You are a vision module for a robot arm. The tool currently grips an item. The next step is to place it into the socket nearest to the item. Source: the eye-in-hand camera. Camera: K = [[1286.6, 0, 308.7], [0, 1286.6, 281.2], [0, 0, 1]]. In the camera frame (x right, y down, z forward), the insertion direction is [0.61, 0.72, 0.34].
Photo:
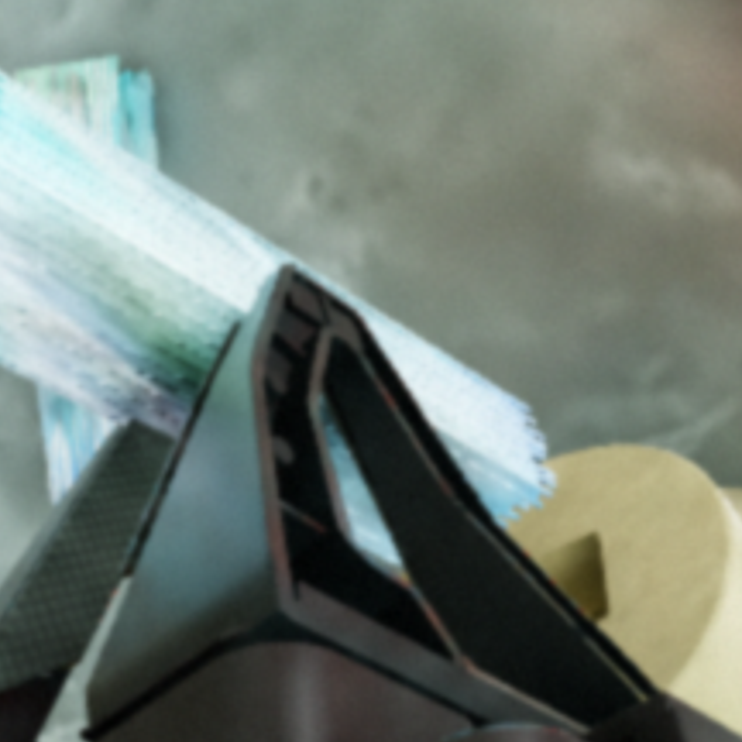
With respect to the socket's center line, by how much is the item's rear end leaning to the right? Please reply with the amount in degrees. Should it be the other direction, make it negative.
-15
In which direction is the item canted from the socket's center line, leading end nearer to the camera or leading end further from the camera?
Further
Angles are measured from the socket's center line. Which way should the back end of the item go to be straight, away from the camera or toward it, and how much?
Away from the camera, 12 degrees.
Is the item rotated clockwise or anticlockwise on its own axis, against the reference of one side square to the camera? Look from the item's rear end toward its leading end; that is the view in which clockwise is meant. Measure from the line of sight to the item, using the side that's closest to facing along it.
Clockwise
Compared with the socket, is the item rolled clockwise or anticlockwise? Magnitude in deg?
0 degrees
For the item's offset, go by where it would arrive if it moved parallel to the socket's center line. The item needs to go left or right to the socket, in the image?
Left
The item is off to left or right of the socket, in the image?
Right
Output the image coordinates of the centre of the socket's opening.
[528, 606]
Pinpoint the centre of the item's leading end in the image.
[485, 499]
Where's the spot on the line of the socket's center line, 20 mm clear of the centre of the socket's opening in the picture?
[455, 521]
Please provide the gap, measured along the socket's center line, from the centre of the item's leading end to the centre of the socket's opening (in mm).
19.8 mm
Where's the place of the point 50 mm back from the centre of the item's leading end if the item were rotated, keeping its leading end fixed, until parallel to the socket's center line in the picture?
[281, 257]
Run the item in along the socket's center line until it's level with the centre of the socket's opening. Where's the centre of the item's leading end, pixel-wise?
[557, 584]
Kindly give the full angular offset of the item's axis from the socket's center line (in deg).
19 degrees
